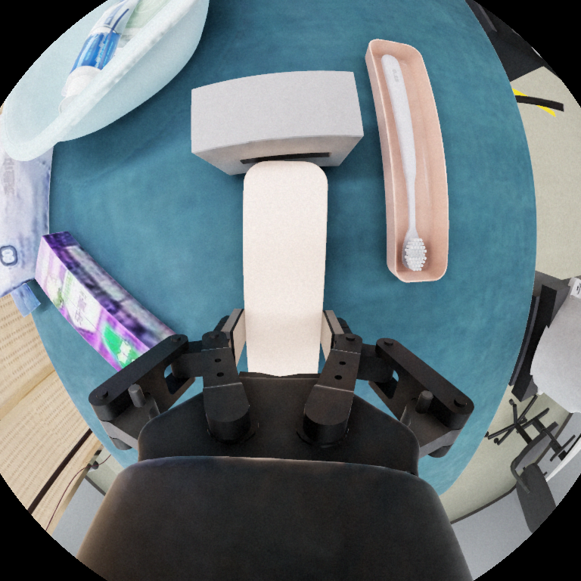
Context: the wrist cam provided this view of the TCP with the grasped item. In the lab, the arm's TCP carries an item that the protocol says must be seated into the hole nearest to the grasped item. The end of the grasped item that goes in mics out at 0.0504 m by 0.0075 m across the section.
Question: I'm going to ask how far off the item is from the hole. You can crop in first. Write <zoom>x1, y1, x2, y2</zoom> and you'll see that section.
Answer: <zoom>190, 120, 520, 450</zoom>
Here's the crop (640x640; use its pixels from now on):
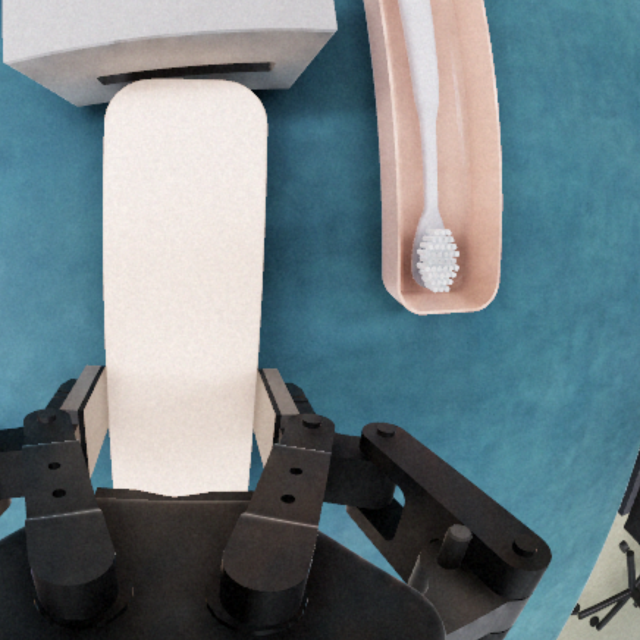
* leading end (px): (186, 81)
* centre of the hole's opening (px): (186, 71)
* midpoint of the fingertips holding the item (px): (181, 398)
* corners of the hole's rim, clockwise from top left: (95, 77), (276, 62), (271, 71), (103, 85)
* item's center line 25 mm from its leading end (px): (185, 157)
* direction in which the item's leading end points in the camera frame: [0.02, -0.96, -0.26]
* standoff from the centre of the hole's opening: 0.25 cm
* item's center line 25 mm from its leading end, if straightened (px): (192, 157)
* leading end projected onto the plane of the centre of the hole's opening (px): (185, 73)
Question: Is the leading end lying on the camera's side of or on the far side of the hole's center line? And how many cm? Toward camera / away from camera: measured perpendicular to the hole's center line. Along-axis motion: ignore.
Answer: 0.30 cm to the far side
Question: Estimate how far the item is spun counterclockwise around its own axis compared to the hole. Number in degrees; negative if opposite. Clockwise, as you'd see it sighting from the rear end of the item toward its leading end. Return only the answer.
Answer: -2
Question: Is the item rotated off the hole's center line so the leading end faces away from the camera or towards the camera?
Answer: away
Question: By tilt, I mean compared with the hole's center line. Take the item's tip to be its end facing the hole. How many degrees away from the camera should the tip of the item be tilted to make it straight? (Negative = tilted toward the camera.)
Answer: -2°
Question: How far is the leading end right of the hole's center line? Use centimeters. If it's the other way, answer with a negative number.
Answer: -0.02
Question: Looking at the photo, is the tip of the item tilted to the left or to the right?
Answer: To the right.
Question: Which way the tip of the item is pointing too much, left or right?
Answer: It points too much to the right.
